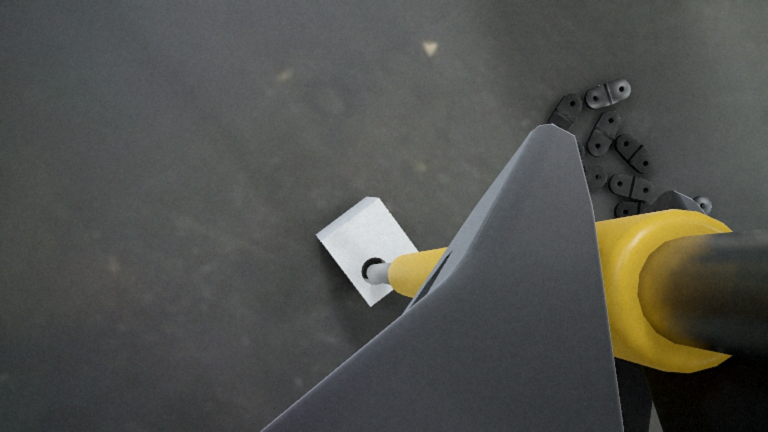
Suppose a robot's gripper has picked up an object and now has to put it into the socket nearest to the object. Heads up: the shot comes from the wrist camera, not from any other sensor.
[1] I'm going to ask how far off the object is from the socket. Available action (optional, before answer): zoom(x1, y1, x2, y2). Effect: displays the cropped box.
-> zoom(330, 230, 430, 330)
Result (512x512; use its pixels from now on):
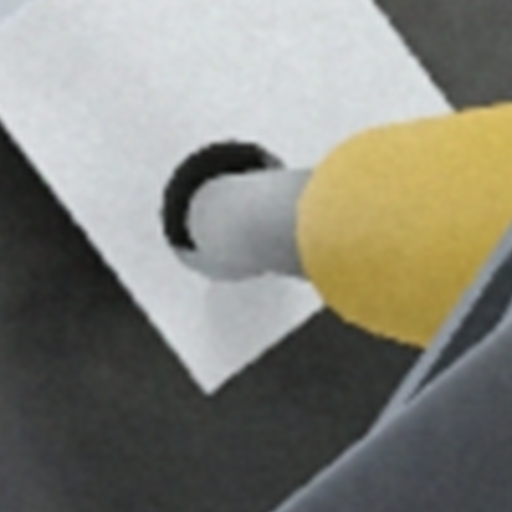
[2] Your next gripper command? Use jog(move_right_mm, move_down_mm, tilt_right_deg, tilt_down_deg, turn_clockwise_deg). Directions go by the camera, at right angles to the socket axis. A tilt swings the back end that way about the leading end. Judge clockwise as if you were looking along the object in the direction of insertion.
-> jog(0.2, -0.5, 3, 7, 0)
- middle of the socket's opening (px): (231, 211)
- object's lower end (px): (230, 219)
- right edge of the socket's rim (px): (302, 210)
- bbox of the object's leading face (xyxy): [187, 175, 273, 263]
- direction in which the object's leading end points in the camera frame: [-0.10, 0.08, 0.99]
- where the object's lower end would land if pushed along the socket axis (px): (228, 217)
